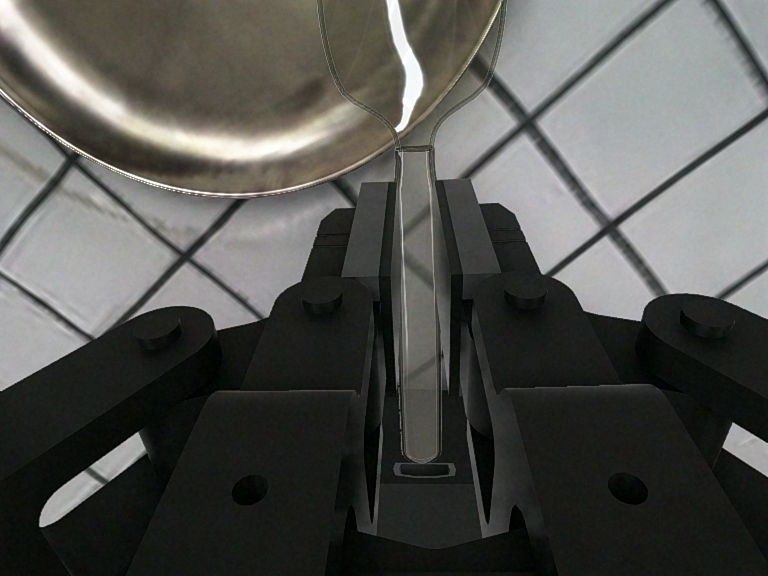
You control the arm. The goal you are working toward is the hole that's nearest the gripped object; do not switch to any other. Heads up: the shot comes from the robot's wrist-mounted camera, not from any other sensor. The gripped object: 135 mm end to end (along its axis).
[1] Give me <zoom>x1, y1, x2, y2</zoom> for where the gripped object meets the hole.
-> <zoom>360, 330, 550, 520</zoom>
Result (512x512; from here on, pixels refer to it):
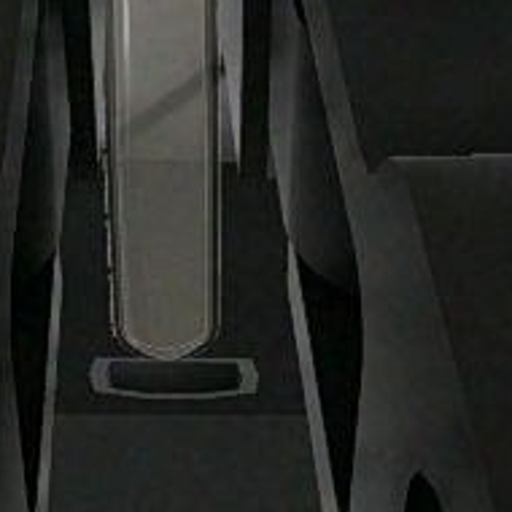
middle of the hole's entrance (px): [173, 377]
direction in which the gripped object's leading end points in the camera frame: [0.06, 0.86, 0.50]
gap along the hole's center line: 0.5 mm
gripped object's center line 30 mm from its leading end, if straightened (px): [167, 108]
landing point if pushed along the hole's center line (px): [167, 364]
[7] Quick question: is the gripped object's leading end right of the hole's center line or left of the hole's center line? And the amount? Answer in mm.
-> left, 0.7 mm
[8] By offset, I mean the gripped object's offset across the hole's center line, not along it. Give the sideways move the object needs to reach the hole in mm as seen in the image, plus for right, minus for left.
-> +0.7 mm
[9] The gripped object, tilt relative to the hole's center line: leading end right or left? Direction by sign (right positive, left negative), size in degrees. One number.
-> 1
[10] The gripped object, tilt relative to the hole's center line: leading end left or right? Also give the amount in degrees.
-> right, 1°
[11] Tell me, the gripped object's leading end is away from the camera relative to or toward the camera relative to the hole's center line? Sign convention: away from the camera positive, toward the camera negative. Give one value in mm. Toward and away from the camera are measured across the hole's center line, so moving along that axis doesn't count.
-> 1.8
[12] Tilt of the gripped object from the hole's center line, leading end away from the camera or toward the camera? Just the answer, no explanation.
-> away
